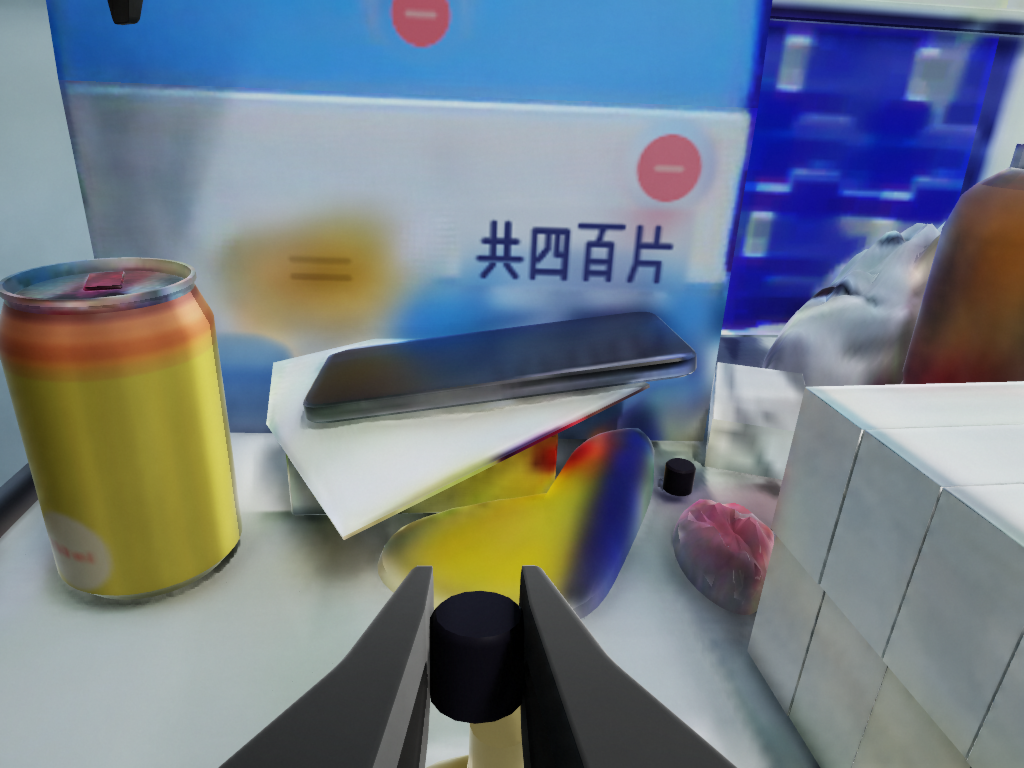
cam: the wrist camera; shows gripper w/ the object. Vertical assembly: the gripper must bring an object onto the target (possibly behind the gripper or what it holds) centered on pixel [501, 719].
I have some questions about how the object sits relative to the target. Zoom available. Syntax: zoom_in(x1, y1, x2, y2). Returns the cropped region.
zoom_in(360, 548, 580, 768)
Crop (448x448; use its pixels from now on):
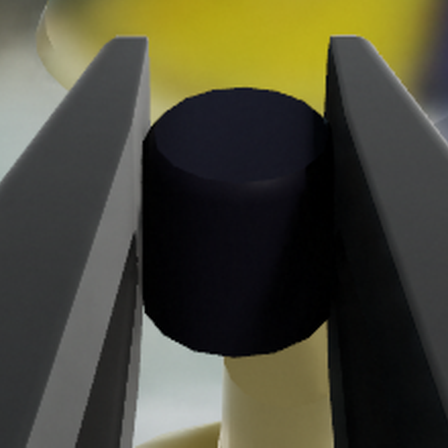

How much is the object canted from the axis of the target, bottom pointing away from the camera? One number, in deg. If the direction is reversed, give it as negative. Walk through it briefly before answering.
If it were straight, the object would be seen about 43° from end-on
It's seen about 53° from end-on
Its tail end leans 53 - 43 = 10° farther from the camera, so its bottom points closer to the camera
=> -10

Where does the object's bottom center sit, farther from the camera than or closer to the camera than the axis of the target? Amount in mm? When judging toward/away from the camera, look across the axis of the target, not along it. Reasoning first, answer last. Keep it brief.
Bottom at (239, 294), target at (288, 349)
Gap along the axis ≈ 16.3 mm
Pushed straight on, it lands at (235, 442)
Its miss has a component of 93.5 px closer to the camera
Scale that way ≈ 10.23 px/mm
Offset = 93.5 / 10.23 = 9.1 mm
=> closer, 9.1 mm
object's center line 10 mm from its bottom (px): (241, 179)
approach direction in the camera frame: [-0.04, 0.92, 0.39]
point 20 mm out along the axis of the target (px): (295, 173)
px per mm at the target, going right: 11.3
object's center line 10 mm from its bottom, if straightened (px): (241, 195)
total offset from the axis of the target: 10.1 mm
